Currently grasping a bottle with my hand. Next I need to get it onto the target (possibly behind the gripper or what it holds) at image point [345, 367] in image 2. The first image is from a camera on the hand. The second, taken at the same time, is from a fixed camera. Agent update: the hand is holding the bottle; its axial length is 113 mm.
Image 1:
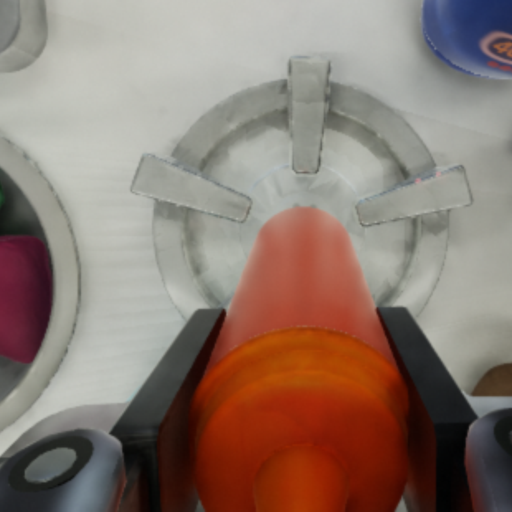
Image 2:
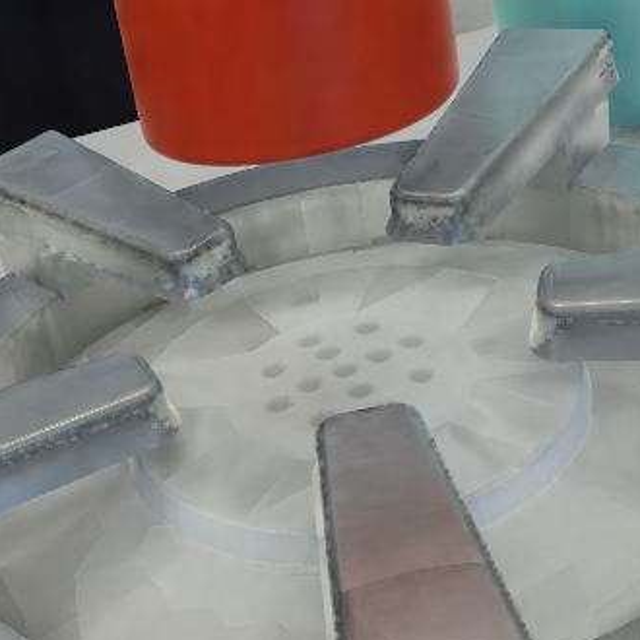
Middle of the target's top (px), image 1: [302, 228]
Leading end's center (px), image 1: [303, 254]
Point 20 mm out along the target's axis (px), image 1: [303, 235]
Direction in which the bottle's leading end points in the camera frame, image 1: [-0.02, -0.13, 0.99]
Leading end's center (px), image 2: [300, 111]
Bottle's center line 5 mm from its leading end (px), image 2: [293, 67]
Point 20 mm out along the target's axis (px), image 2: [321, 221]
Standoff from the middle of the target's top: 31.4 mm
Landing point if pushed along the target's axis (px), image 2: [340, 345]
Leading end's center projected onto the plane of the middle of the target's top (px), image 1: [302, 240]

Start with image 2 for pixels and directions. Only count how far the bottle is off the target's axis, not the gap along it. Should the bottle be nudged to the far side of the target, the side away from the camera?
No

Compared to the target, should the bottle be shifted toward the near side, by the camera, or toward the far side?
Toward the near side, 5.0 mm.

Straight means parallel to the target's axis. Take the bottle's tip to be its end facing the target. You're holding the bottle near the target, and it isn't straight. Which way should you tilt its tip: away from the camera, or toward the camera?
away

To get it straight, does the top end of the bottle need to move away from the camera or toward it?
Toward

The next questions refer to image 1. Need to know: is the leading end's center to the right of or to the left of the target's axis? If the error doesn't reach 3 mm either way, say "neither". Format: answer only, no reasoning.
neither

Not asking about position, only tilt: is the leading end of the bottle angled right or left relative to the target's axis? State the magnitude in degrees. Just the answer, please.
0.7° right

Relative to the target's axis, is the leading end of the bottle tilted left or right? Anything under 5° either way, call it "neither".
neither
